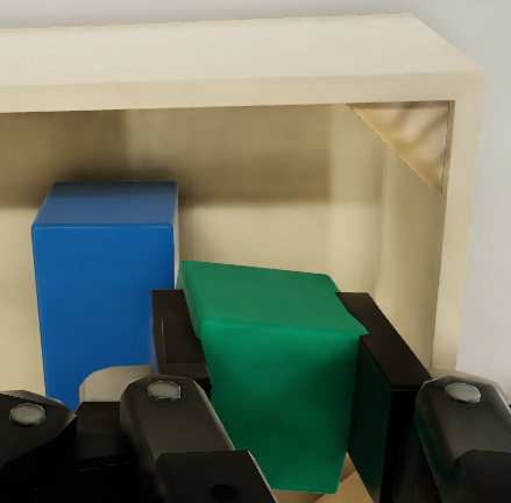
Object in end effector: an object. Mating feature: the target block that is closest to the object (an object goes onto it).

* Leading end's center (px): (242, 339)
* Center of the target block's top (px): (107, 356)
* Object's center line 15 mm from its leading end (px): (257, 374)
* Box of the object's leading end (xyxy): [157, 258, 331, 415]
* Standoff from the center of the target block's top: 13.0 mm
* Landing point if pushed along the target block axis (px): (241, 309)
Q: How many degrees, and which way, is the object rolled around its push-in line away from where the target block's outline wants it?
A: 10° clockwise.
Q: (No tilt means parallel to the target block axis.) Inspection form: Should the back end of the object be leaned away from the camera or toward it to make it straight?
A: The back end should be leaned 4° away from the camera.
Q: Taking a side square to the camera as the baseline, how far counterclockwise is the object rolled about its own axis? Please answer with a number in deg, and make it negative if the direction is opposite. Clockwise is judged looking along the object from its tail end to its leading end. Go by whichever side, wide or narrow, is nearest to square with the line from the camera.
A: -30
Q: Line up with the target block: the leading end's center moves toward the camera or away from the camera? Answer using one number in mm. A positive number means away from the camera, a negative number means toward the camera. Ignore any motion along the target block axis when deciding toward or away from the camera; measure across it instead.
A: 15.1
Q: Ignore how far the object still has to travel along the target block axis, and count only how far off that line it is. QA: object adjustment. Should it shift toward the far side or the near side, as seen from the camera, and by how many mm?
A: Far side, 15.1 mm
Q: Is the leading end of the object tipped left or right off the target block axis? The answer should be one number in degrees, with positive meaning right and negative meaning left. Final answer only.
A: -9
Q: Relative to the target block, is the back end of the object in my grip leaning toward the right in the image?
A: Yes
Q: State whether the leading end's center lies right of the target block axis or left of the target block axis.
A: Right
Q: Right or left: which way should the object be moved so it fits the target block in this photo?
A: left
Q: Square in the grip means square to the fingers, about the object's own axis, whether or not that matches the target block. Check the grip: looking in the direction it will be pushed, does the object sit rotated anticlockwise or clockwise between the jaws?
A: It sits rotated clockwise between the jaws.
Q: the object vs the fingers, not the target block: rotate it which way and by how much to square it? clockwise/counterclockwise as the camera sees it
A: counterclockwise, 6°
